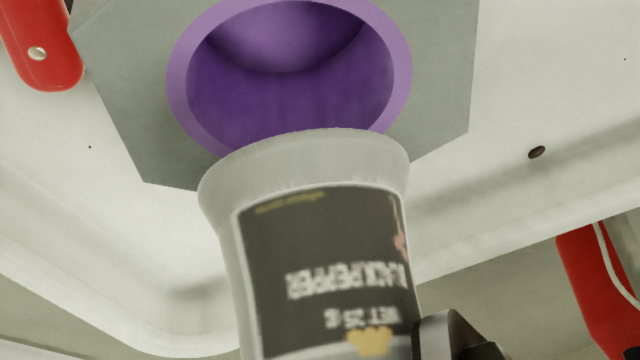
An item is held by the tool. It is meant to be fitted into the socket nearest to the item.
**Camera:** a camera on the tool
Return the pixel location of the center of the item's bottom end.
(303, 178)
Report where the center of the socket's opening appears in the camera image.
(291, 89)
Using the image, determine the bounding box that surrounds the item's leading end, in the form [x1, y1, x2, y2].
[197, 125, 407, 219]
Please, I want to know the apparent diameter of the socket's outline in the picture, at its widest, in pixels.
210 px
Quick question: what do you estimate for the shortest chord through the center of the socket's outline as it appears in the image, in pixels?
157 px
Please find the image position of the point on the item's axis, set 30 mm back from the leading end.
(329, 319)
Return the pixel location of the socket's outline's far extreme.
(299, 158)
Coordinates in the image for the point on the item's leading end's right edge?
(406, 161)
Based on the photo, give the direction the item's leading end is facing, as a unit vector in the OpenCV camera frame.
[-0.17, -0.90, 0.40]
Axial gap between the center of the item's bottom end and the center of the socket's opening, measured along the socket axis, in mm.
20.3 mm
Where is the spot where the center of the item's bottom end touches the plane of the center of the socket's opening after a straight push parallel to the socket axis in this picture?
(295, 111)
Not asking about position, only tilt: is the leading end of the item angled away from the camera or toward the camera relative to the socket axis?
toward
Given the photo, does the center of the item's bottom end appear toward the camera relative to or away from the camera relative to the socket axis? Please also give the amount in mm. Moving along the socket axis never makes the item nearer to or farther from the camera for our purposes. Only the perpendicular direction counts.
away, 6.9 mm
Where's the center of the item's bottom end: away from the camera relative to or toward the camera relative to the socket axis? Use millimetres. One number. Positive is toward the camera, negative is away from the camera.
-6.9
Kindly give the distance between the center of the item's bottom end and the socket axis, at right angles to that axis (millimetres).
6.9 mm
